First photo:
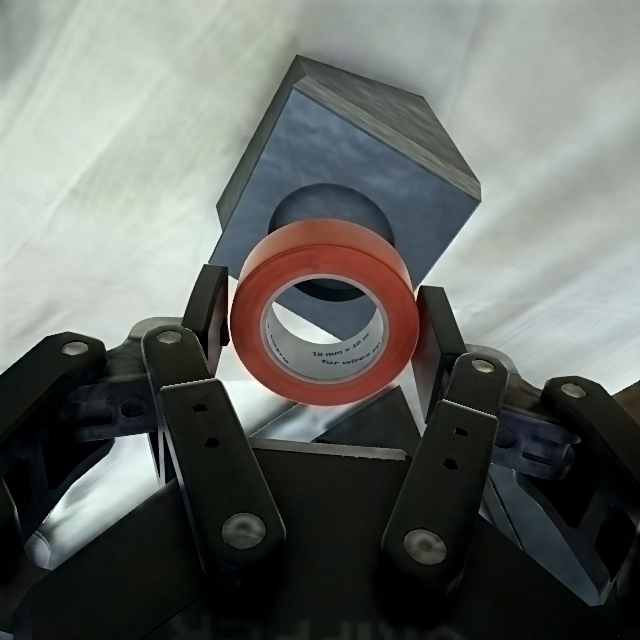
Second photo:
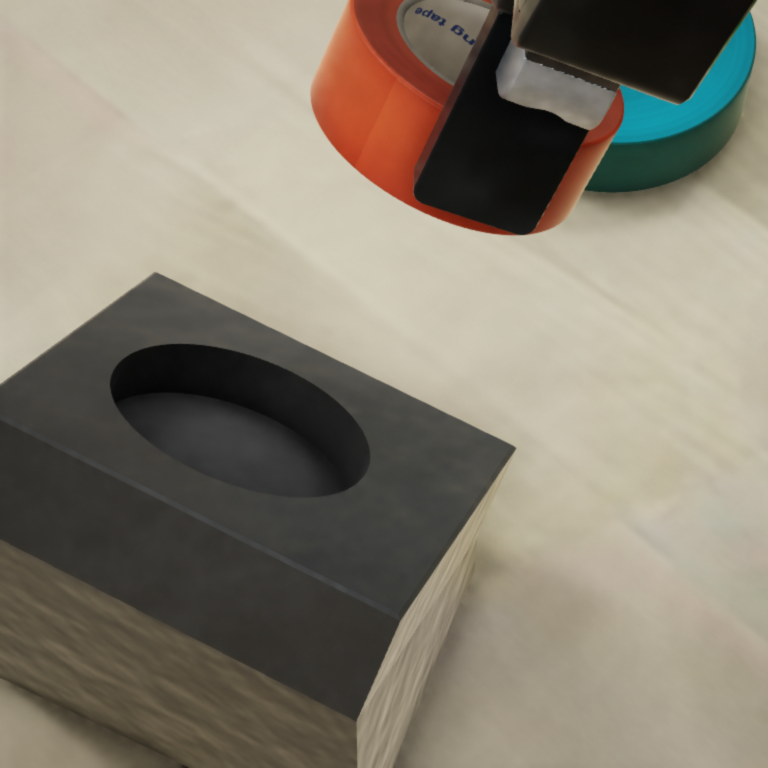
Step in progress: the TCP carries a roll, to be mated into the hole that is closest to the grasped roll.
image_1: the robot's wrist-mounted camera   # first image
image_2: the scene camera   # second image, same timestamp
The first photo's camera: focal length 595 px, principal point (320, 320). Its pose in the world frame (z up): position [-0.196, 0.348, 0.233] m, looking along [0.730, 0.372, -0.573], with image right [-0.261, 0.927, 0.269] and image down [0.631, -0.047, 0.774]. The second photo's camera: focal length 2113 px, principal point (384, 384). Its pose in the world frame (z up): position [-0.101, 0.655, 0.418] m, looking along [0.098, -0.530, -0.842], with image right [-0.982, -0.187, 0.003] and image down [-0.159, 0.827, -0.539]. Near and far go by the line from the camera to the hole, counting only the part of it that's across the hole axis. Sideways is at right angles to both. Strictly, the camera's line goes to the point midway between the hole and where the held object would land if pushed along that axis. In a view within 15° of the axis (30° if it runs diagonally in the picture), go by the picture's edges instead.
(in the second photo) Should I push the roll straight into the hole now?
Not yet. Tilt the roll's rear end 4 degrees left and 11 degrees away from the camera, pivoting on its leading end. Move the roll 0.0167 m left and 0.0076 m away from the camera. Then slide it straight in.
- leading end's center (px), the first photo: (324, 297)
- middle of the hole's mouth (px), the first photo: (329, 245)
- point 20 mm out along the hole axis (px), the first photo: (319, 265)
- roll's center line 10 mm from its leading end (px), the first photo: (324, 313)
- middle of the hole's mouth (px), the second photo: (243, 416)
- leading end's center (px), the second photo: (446, 140)
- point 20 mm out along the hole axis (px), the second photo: (275, 330)
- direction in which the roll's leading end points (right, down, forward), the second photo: [-0.38, 0.72, 0.58]
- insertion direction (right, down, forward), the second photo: [-0.34, 0.84, 0.43]
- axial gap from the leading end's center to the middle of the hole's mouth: 0.0706 m
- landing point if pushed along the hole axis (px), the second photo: (316, 464)
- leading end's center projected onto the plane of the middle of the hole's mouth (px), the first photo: (359, 216)
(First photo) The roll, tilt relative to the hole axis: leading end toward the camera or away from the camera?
away
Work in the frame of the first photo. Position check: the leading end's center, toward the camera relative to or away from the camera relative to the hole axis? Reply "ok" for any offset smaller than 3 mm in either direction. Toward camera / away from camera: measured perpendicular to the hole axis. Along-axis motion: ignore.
toward
